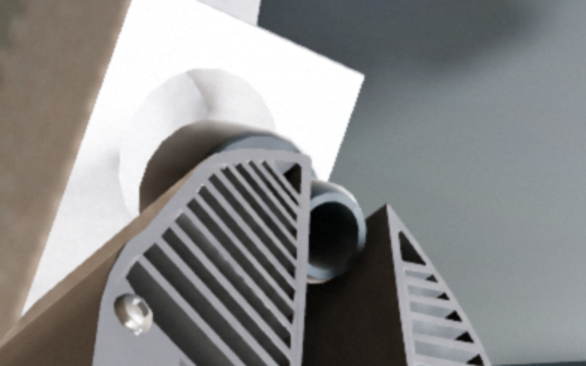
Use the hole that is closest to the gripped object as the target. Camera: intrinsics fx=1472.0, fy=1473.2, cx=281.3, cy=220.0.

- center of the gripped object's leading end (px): [206, 195]
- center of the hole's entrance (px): [201, 160]
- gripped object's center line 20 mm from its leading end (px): [281, 220]
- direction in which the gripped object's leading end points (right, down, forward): [-0.49, -0.16, 0.85]
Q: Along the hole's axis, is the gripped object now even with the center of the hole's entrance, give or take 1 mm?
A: no
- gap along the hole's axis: 9 mm
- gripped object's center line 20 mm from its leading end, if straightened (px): [292, 224]
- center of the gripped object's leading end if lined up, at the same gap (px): [236, 171]
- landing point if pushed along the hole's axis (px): [172, 184]
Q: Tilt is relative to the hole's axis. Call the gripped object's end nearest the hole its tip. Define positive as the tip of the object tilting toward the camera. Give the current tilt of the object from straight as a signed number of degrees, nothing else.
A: -4.9
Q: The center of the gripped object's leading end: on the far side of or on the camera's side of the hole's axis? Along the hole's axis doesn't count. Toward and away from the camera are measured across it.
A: camera's side
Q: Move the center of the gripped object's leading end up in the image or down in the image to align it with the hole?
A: up
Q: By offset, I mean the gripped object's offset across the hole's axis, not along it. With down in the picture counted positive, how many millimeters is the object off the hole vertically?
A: 4 mm
